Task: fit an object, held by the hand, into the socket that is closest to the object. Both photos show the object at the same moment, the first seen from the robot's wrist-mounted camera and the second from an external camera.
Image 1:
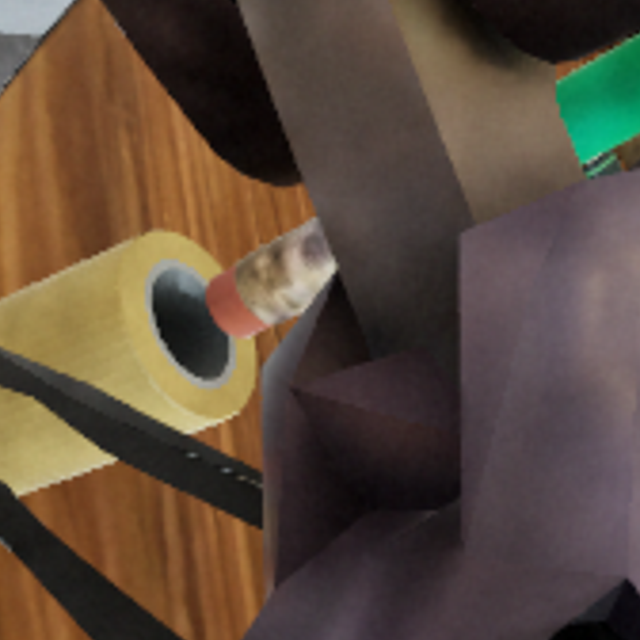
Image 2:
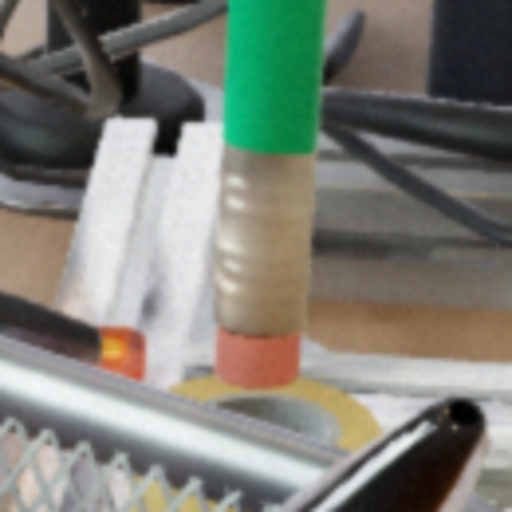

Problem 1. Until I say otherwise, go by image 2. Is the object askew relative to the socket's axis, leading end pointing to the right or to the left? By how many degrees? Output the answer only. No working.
2° left
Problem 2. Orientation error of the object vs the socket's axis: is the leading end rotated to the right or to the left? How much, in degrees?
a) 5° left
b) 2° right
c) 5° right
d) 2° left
d
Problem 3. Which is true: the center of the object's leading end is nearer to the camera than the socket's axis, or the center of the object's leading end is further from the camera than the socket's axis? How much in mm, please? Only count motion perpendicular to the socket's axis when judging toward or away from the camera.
0.1 mm nearer
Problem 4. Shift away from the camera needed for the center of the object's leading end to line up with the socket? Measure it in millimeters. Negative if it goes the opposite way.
0.1
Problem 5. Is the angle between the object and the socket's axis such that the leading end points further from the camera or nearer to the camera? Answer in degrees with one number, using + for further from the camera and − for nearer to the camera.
-5
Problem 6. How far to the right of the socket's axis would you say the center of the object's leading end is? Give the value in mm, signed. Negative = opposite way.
0.0
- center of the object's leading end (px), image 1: x=226, y=309
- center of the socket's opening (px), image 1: x=191, y=324
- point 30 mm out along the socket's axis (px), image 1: x=372, y=245
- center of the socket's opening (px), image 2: x=254, y=431
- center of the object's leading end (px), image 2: x=255, y=379
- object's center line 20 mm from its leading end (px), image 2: x=268, y=194
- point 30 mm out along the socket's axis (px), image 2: x=261, y=164
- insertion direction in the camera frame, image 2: [0.00, 0.84, 0.53]
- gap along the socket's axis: 6.1 mm
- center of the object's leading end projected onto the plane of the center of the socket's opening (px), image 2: x=254, y=432
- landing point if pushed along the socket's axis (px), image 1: x=191, y=324
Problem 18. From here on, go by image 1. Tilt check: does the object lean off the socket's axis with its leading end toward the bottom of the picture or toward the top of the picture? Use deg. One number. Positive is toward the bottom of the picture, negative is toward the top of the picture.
4
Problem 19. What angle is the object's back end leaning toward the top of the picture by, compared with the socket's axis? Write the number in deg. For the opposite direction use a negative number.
4
